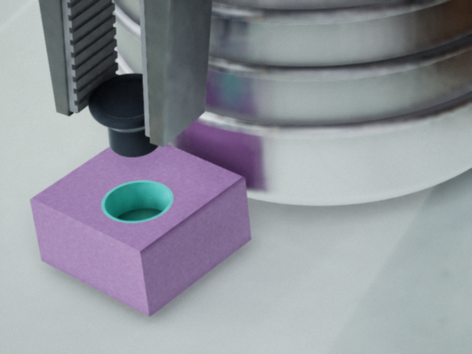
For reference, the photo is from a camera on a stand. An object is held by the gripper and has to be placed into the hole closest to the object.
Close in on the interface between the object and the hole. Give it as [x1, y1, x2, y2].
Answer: [70, 60, 260, 250]
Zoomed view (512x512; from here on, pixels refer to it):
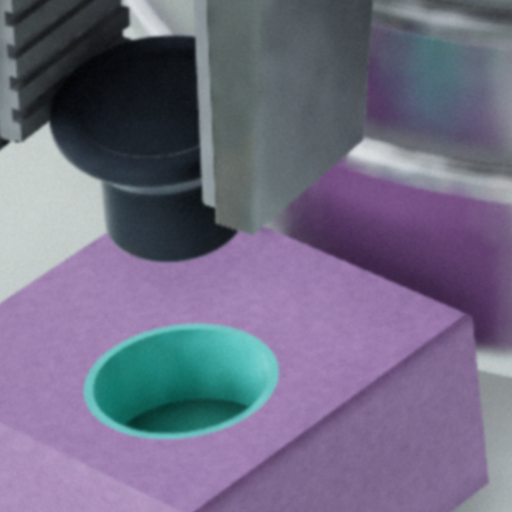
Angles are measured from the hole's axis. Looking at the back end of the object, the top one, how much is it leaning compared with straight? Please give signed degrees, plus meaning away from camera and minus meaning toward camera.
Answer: -7°
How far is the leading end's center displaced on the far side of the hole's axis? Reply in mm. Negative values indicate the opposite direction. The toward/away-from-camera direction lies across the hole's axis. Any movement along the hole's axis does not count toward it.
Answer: 0.6
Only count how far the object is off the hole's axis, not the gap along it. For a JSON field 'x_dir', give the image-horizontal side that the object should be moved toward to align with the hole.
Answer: left
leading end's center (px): (176, 217)
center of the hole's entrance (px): (181, 380)
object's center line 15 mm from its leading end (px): (160, 114)
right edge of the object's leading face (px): (247, 206)
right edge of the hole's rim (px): (269, 367)
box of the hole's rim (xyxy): [93, 329, 269, 433]
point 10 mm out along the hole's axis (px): (171, 310)
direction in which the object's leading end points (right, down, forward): [0.08, 0.75, 0.66]
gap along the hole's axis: 22.2 mm
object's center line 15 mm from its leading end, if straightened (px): (160, 105)
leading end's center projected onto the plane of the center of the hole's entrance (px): (199, 374)
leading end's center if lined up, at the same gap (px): (158, 222)
